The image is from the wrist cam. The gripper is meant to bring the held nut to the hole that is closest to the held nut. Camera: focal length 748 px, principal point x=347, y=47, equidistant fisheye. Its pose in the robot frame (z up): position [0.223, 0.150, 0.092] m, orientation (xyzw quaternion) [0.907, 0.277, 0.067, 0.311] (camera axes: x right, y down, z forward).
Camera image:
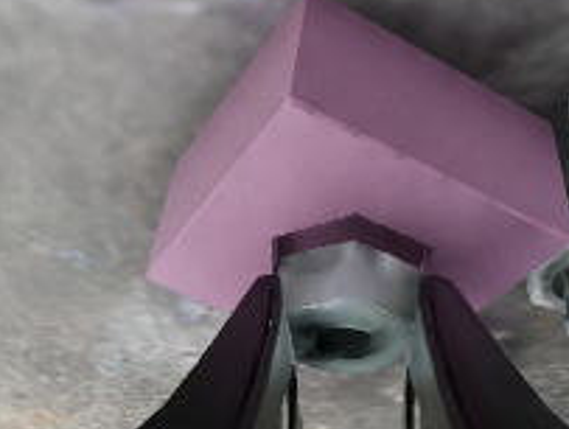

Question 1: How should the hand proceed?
It's lined up and straight, so guide it straight in.
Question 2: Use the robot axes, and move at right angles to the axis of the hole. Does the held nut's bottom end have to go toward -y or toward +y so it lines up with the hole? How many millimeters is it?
0.2 mm +y
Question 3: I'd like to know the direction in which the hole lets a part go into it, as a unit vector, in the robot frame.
[0.00, 0.00, -1.00]
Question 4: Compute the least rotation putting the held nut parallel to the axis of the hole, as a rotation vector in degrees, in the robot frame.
[-2, 0, 0]
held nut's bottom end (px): x=349, y=282
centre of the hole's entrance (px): x=349, y=271
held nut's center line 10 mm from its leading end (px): x=344, y=344
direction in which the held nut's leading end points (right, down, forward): [0.06, -0.62, 0.78]
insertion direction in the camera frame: [0.05, -0.60, 0.80]
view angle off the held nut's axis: 57°
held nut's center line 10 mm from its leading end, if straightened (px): x=345, y=343
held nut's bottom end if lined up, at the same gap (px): x=349, y=281
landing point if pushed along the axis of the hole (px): x=350, y=272
